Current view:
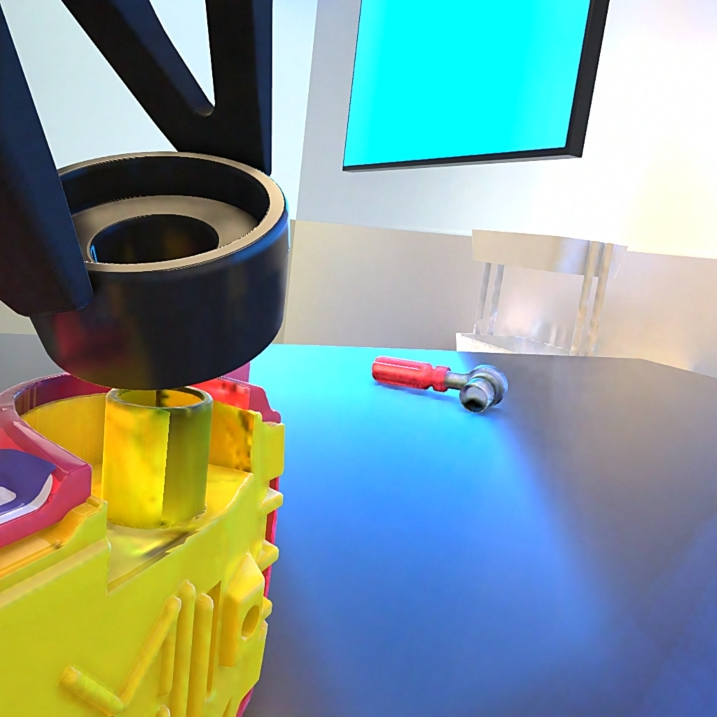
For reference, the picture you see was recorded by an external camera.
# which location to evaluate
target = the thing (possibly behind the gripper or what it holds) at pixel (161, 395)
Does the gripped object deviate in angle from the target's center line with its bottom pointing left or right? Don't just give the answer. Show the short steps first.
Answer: Bottom at (167, 314)
20 mm back along its center line: (151, 218)
If it were straight, that would be at (174, 207)
The difference has a component of 21.6 px left
At about 5.91 px/mm, that's 21.6 / 5.91 = 3.7 mm
Its tail end leans asin(3.7 / 20) = 11° that way, so its bottom points right
Final answer: right
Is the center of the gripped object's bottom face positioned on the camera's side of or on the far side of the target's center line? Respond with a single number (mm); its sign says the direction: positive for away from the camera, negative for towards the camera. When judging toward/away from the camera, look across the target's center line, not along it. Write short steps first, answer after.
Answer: Bottom at (167, 314), target at (161, 395)
Gap along the axis ≈ 16.0 mm
Pushed straight on, it lands at (161, 396)
Its miss has a component of 1.1 px towards the camera
Scale that way ≈ 1.36 px/mm
Offset = 1.1 / 1.36 = 0.8 mm
Final answer: -0.8
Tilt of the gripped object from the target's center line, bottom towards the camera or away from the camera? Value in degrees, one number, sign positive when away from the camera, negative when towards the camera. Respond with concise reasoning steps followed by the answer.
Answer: If it were straight, the gripped object would be seen about 82° from end-on
It's seen about 56° from end-on
Its tail end leans 82 - 56 = 26° towards the camera, so its bottom points away from the camera
Final answer: 26
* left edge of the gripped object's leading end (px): (42, 323)
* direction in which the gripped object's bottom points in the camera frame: [-0.05, 0.78, 0.62]
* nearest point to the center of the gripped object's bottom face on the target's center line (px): (166, 314)
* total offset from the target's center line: 0.8 mm
